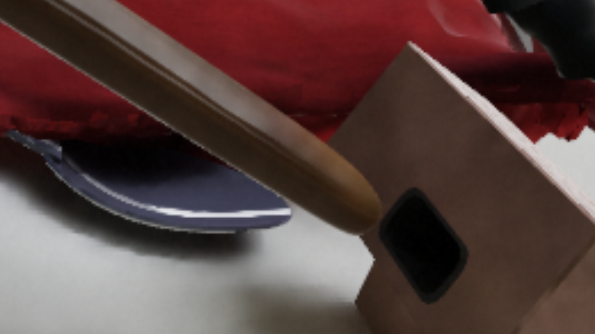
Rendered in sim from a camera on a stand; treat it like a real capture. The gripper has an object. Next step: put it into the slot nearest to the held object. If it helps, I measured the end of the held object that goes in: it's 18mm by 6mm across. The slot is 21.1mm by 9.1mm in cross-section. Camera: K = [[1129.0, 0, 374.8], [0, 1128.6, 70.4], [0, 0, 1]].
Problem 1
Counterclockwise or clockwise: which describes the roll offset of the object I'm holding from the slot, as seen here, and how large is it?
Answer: Clockwise, 5°.
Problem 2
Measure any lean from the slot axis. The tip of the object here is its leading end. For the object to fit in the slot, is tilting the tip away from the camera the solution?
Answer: No
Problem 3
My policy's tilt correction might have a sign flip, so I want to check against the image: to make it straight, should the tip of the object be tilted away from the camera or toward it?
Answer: The tip should be tilted toward the camera.
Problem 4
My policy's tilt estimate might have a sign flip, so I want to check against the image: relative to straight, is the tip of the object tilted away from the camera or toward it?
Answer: The tip is tilted away from the camera.
